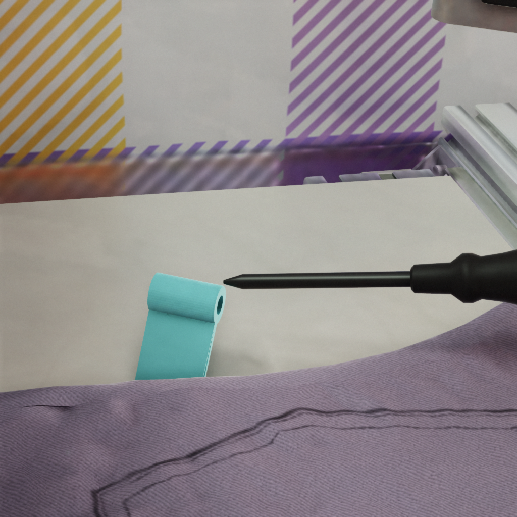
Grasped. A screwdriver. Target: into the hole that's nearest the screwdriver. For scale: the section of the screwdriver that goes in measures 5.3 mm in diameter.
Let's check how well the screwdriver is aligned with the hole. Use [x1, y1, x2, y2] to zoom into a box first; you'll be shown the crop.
[200, 250, 300, 350]
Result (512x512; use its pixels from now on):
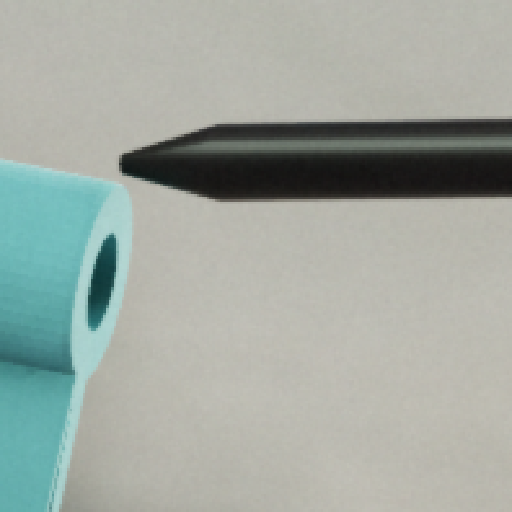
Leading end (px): (122, 164)
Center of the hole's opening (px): (102, 282)
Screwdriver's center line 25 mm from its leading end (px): (479, 158)
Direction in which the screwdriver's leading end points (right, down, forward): [-0.96, 0.02, 0.27]

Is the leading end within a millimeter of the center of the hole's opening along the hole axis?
Yes
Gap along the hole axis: 0 mm
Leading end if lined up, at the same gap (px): (106, 283)
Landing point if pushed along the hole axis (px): (117, 163)

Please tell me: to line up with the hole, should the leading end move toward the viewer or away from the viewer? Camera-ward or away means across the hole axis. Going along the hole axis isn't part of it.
Away

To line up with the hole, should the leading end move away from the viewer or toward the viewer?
Away

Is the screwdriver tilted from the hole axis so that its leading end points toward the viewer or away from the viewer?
Away

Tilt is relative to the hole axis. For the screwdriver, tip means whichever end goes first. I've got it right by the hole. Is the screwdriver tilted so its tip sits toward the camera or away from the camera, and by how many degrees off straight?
Tip away from the camera, 4.0°

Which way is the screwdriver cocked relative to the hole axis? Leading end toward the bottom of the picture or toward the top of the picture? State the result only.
Down

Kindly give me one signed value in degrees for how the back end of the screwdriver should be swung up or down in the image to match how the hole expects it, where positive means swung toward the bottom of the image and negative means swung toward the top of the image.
+11.8°
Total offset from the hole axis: 9 mm
